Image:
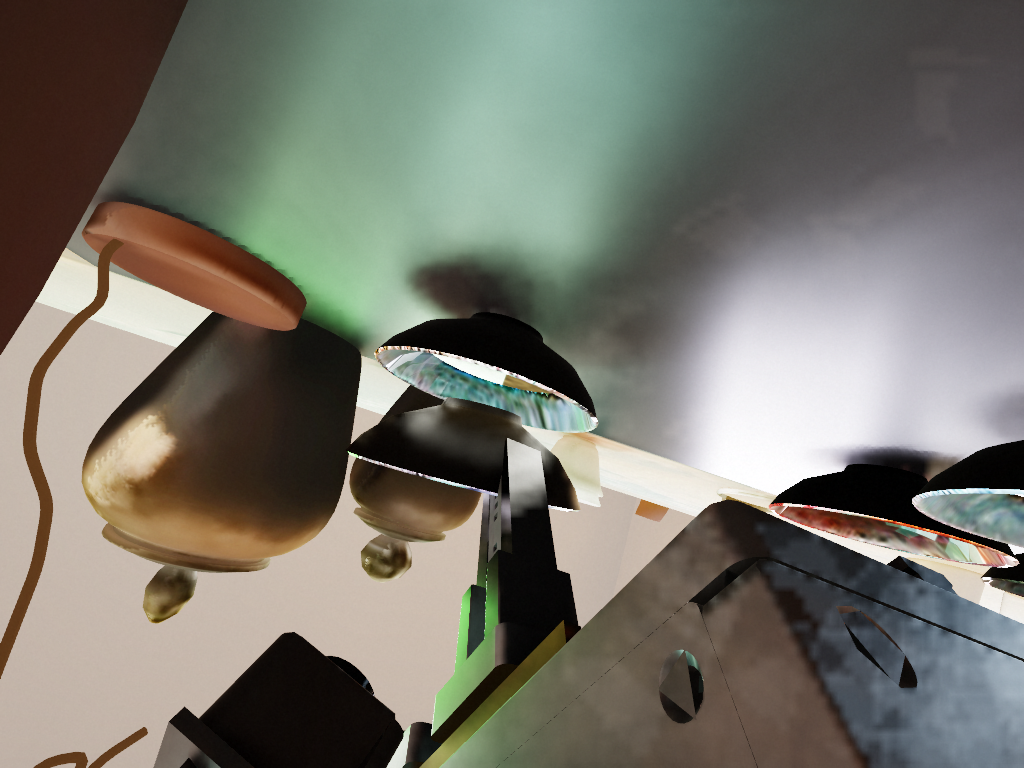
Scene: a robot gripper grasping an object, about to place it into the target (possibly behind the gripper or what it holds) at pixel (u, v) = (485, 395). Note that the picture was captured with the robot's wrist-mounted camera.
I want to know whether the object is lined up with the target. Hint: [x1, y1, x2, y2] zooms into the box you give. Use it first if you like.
[240, 180, 630, 570]
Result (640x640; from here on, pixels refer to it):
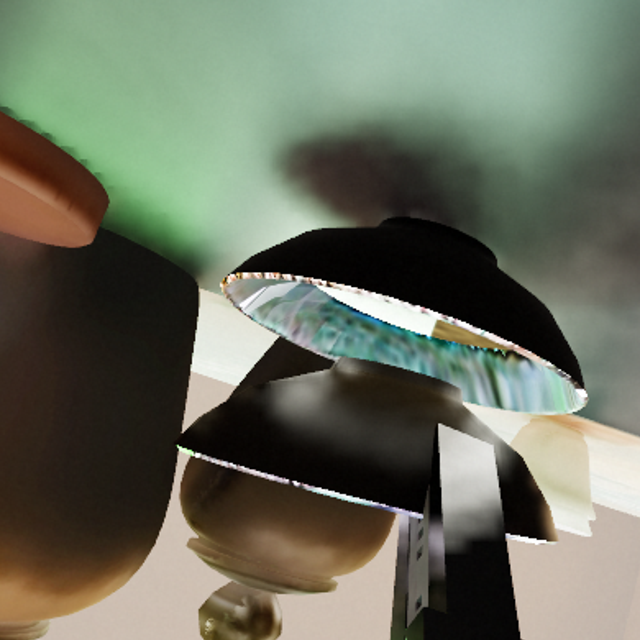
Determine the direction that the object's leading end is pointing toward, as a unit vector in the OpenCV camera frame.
[0.25, -0.95, 0.17]
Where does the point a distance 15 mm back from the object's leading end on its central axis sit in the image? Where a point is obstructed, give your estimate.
(382, 439)
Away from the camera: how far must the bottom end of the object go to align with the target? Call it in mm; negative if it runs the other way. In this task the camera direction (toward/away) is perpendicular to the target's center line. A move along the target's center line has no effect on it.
-0.5
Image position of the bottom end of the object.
(399, 375)
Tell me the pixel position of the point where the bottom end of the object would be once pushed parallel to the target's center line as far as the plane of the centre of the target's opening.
(406, 354)
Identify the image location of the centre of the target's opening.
(402, 353)
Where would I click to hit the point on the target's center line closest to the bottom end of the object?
(396, 373)
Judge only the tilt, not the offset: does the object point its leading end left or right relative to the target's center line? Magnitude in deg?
Left, 3.2°
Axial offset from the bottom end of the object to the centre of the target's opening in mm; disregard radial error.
4.8 mm
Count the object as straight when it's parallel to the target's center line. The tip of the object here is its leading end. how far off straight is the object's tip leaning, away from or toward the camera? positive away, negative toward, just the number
-3.3°
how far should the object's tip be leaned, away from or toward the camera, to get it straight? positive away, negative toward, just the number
+3.3°
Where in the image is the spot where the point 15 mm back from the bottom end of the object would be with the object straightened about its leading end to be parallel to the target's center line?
(378, 438)
